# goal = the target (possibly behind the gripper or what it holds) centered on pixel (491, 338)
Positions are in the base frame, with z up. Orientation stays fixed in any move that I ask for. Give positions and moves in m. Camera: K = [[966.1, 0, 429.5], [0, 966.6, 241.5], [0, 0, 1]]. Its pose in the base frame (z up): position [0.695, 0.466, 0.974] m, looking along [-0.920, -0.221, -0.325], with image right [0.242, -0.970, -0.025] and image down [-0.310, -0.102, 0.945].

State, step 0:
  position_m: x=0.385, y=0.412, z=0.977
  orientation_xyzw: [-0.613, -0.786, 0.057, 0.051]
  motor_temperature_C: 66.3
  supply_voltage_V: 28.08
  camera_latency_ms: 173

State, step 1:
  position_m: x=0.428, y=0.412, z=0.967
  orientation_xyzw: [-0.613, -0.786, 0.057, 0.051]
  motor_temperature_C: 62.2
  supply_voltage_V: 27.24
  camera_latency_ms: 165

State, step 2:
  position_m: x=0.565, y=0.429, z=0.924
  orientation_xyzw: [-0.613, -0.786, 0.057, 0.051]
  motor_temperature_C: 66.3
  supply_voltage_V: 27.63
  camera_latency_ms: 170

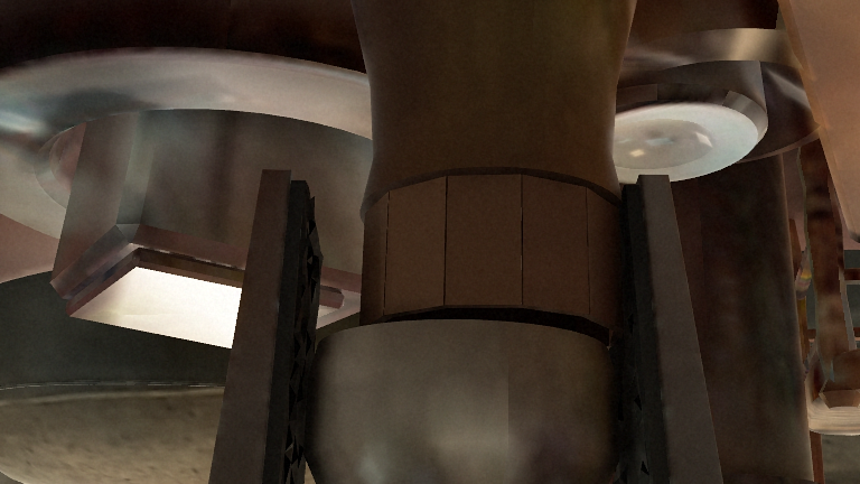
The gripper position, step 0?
x=0.385, y=0.412, z=0.977
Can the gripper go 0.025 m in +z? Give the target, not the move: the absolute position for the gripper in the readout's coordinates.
x=0.565, y=0.429, z=0.949
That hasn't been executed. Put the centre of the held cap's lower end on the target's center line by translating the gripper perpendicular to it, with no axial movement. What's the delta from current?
x=0.003, y=-0.004, z=0.000
